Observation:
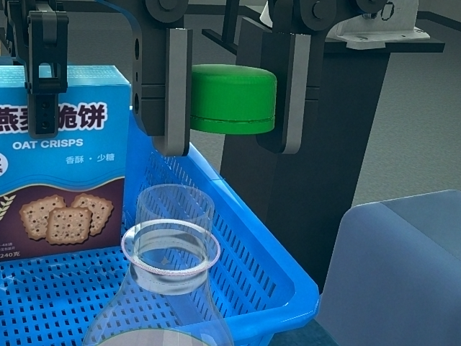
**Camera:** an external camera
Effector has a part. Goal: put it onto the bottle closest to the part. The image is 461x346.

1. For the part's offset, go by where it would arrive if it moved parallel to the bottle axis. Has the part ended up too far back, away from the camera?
Yes
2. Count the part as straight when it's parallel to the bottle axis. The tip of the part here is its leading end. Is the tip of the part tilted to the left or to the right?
The tip is tilted to the right.
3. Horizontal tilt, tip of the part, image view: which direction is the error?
Right
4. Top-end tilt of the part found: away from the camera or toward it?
The top end is tilted 10° away from the camera.
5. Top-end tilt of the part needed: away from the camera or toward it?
The top end needs tilting 10° toward the camera.
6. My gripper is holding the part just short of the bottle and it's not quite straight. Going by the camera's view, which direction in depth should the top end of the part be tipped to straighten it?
Toward the camera
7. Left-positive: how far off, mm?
-12.5 mm
